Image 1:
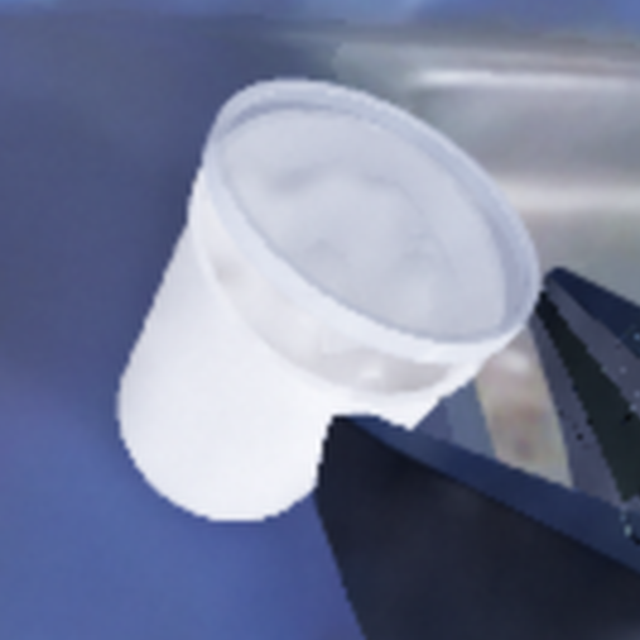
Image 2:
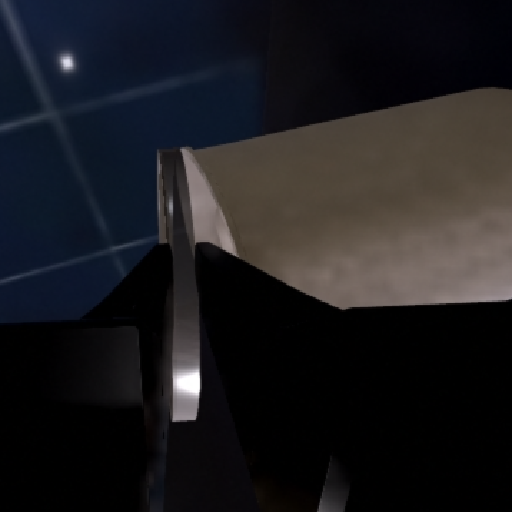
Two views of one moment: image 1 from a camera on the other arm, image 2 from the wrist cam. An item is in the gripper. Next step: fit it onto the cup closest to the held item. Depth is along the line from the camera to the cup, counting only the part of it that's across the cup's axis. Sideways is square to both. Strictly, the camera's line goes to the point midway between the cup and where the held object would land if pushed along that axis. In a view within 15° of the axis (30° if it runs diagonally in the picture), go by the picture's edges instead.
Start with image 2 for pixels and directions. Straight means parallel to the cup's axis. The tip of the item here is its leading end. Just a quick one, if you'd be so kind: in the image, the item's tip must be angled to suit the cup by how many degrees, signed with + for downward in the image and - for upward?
-14°

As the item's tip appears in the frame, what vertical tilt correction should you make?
Tip tilted up
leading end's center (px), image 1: [372, 218]
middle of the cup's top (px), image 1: [355, 245]
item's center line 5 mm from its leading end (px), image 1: [379, 207]
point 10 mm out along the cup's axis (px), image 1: [368, 228]
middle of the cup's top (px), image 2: [212, 270]
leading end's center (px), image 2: [182, 278]
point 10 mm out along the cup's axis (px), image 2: [191, 277]
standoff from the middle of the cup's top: 1.41 cm
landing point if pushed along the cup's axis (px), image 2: [212, 269]
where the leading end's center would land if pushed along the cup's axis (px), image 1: [354, 243]

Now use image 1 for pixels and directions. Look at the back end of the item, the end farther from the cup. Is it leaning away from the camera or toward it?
Away

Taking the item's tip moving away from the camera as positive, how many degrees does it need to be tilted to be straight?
13°
